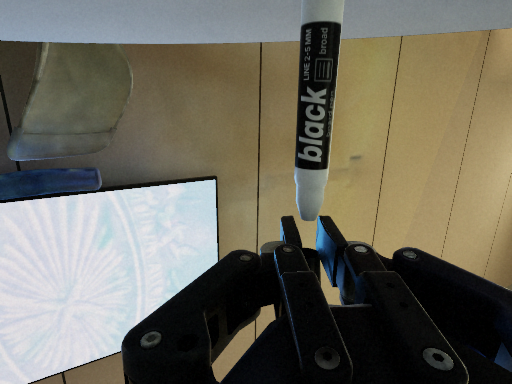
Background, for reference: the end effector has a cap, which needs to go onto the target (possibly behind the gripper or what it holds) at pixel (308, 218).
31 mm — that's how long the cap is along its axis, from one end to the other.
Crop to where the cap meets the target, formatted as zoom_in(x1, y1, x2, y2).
zoom_in(240, 180, 340, 280)
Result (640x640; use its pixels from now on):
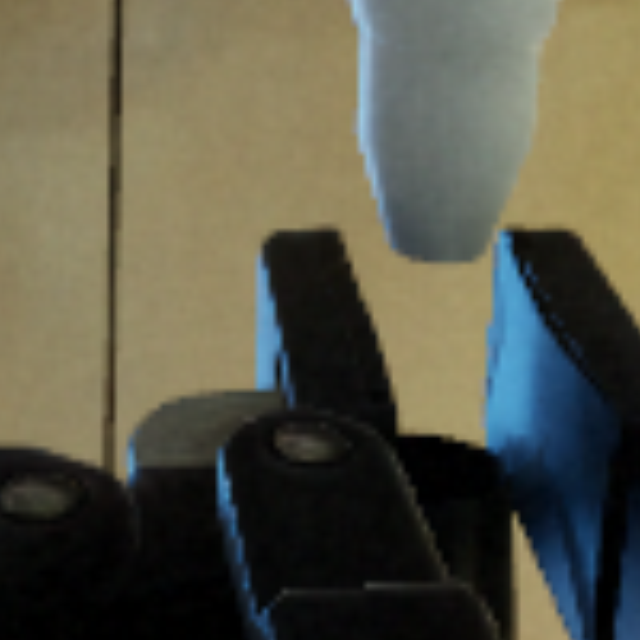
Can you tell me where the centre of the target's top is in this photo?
(436, 246)
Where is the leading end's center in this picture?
(421, 464)
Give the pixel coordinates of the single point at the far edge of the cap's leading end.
(424, 431)
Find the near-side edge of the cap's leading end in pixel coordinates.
(419, 501)
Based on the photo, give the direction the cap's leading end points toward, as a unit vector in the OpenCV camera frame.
[0.02, -0.98, -0.19]
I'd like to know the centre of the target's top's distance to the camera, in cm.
16.2 cm
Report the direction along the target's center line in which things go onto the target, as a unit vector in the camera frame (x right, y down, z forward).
[0.01, -0.96, -0.28]
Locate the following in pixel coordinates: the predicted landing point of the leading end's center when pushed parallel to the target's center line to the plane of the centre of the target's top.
(435, 257)
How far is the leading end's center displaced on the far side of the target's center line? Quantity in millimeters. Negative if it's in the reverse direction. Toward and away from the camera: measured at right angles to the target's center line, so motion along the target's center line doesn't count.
-2.5
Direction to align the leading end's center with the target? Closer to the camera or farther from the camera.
Farther
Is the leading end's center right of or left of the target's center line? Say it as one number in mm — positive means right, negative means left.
0.0
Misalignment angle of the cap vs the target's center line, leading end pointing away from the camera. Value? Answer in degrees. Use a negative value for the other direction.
5
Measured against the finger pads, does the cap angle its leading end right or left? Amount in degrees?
Hard to tell from this view: somewhere between 4 degrees left and 30 degrees right. I'd look again from closer, or from another side.
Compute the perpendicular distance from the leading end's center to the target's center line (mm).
2.5 mm
